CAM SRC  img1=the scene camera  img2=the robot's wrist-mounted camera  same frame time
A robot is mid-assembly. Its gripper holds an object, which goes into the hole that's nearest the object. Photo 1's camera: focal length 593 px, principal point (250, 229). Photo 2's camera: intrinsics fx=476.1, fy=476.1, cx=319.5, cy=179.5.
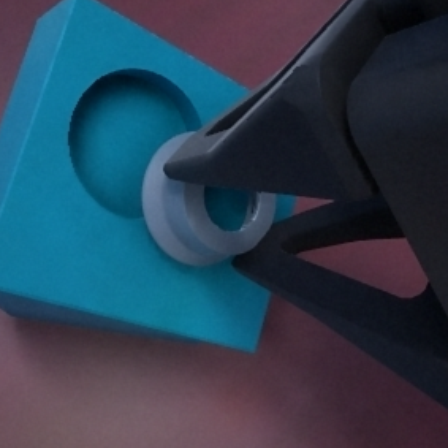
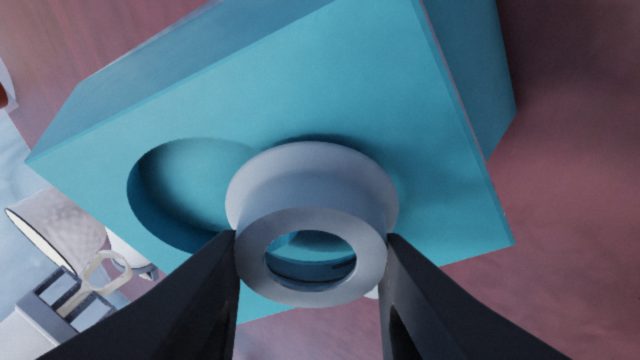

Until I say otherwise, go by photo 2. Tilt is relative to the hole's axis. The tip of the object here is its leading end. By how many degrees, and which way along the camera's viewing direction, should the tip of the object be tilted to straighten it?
3° toward the camera
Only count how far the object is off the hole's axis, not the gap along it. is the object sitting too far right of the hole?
yes
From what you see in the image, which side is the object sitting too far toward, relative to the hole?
The right
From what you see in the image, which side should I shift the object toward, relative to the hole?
The left
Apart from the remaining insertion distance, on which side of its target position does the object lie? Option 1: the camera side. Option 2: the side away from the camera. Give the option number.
1
